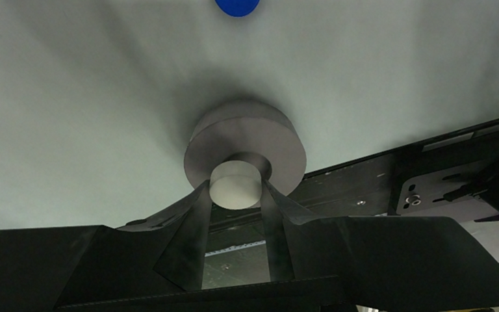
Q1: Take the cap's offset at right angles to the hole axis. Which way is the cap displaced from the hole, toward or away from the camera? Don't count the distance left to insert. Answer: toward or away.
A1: away
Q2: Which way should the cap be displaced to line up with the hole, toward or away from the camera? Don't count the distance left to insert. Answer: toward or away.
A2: toward
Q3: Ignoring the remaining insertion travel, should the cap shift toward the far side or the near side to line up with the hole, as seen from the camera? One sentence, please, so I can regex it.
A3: It should shift toward the near side.
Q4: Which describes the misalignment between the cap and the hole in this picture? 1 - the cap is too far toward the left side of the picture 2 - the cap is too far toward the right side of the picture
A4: 1
